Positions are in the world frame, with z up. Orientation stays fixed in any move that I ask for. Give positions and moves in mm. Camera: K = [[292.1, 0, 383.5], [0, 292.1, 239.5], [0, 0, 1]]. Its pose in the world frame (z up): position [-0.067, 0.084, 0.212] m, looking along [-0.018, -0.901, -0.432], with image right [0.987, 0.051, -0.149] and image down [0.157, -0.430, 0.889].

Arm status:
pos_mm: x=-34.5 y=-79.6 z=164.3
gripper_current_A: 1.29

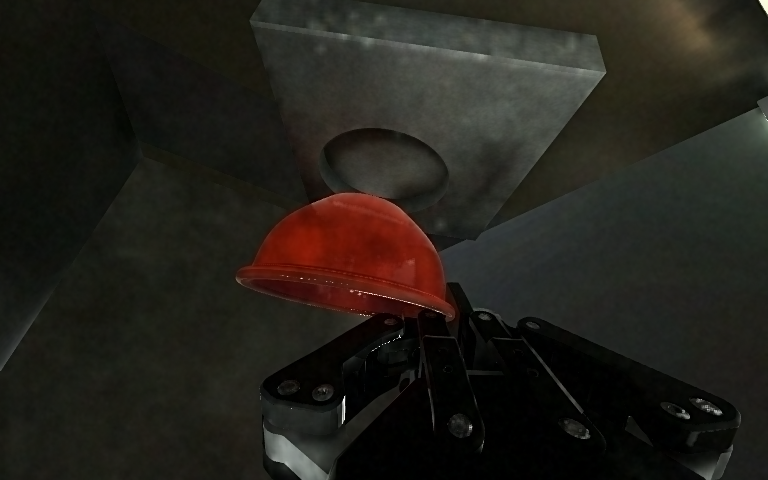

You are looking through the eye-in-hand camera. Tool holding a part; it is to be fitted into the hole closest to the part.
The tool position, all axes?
x=-34.5 y=-79.6 z=164.3
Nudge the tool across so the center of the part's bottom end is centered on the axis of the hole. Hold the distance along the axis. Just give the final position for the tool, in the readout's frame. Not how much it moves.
x=-28.1 y=-79.3 z=164.3
